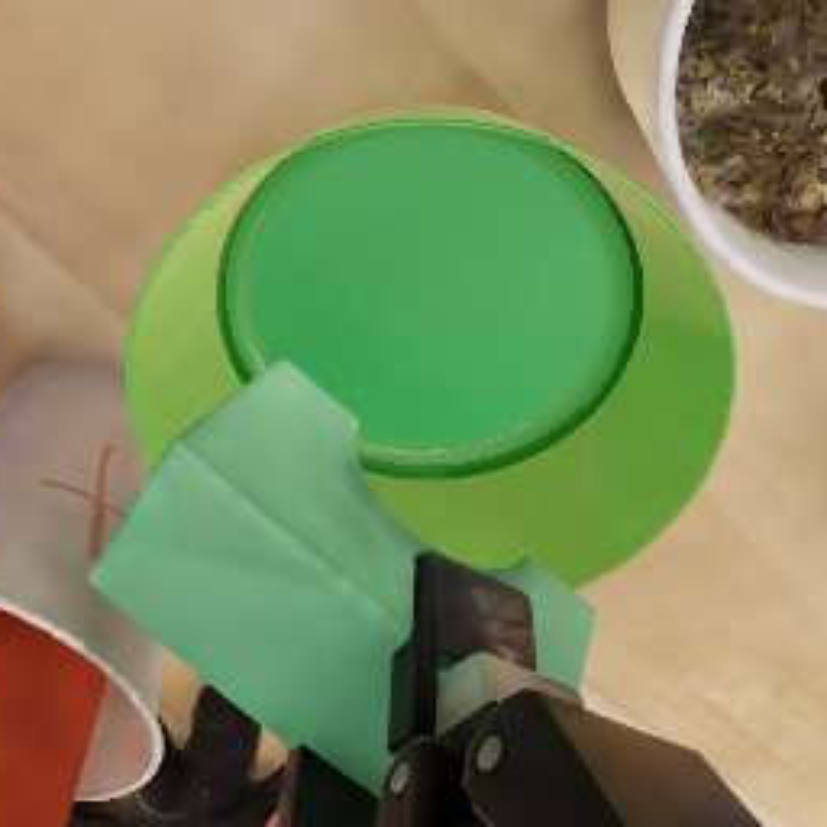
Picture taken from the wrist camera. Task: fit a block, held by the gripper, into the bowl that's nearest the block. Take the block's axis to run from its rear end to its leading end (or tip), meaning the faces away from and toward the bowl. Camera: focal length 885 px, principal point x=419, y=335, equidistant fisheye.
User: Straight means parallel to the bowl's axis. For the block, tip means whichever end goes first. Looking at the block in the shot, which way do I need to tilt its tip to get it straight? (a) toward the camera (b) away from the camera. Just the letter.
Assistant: a
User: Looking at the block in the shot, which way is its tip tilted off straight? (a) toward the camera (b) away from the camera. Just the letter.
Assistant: b
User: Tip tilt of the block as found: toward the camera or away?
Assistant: As found, the tip is tilted 13° away from the camera.
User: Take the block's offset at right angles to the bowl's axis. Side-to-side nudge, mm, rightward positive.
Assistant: 7.4 mm
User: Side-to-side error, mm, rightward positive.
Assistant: -7.4 mm
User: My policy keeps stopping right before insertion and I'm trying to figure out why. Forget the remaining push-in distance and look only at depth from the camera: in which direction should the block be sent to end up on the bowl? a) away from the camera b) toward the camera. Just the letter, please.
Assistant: b
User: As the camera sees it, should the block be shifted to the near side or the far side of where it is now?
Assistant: the near side
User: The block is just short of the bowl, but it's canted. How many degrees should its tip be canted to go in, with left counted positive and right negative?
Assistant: +17°
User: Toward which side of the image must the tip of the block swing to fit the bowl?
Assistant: Left
